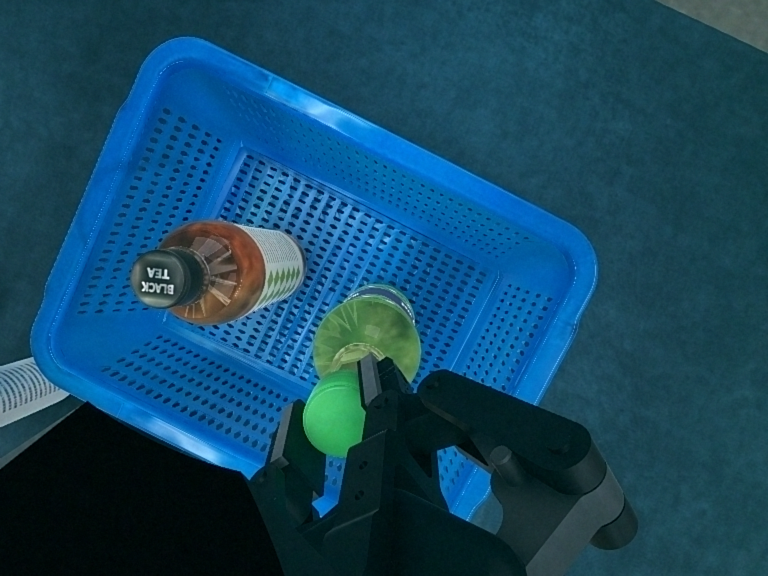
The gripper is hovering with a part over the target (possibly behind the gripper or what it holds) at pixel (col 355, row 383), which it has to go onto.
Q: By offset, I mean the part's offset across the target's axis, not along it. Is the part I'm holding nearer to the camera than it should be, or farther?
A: It's farther than it should be.
